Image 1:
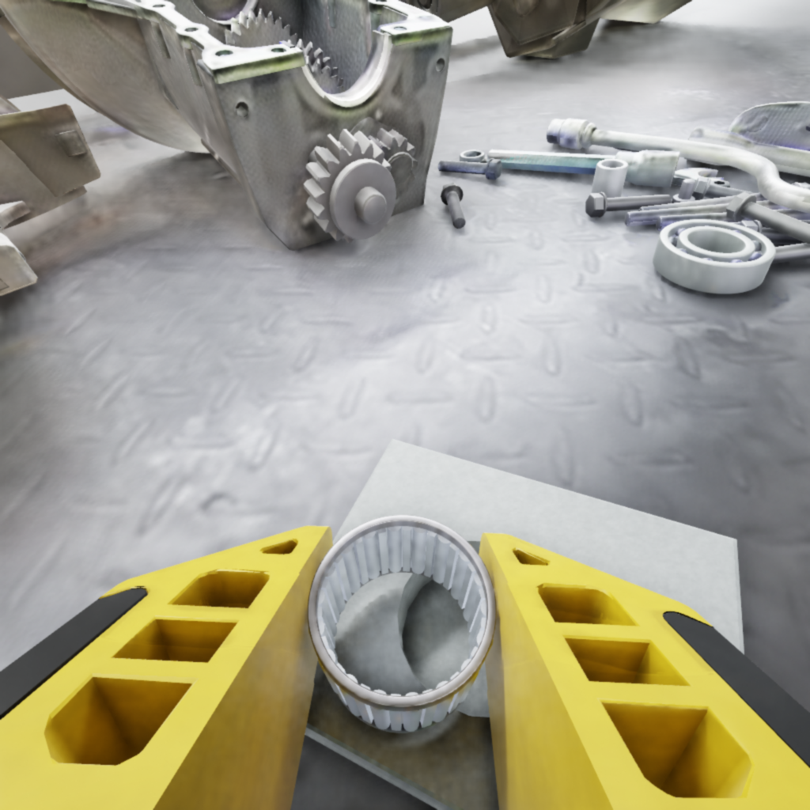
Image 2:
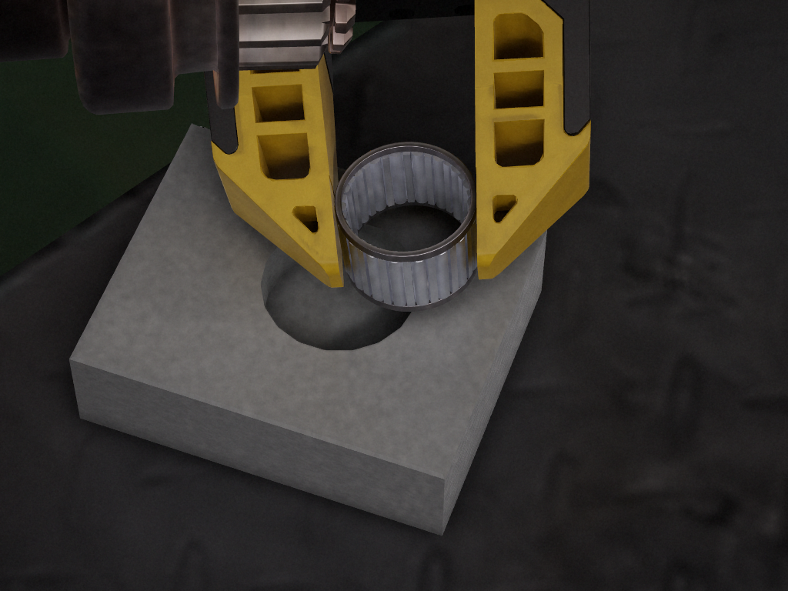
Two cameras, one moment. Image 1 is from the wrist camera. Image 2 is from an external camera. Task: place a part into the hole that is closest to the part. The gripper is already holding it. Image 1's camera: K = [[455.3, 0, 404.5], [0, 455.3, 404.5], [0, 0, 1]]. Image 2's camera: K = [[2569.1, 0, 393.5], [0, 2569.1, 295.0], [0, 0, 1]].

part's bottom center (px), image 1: (402,640)
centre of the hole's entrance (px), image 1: (481,617)
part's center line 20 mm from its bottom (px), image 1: (401,602)
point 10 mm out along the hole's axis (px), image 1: (483,599)
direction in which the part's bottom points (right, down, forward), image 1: [0.00, 0.70, 0.72]
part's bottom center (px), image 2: (411,255)
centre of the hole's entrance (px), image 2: (339,284)
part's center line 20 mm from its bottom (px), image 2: (406,204)
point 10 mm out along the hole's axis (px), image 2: (339,259)
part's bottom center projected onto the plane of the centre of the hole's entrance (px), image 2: (411,263)
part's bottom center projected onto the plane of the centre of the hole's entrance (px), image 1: (403,644)
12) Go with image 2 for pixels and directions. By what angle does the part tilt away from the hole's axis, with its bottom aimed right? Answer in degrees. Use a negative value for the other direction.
4.0
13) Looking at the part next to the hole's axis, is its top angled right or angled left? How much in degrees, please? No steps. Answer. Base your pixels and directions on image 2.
left, 4.0°
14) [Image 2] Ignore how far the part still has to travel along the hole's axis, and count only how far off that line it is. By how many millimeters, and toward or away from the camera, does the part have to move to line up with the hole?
6 mm toward the camera.
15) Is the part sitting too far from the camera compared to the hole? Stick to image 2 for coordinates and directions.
Yes
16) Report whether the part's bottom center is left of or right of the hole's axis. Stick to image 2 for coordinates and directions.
right
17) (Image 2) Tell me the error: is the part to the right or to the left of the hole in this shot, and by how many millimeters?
To the right, 17 millimeters
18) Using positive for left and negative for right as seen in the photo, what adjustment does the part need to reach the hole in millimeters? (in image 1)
-17 mm
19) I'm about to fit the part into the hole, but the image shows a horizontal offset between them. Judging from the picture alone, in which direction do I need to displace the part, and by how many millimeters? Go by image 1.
Right, 17 mm.
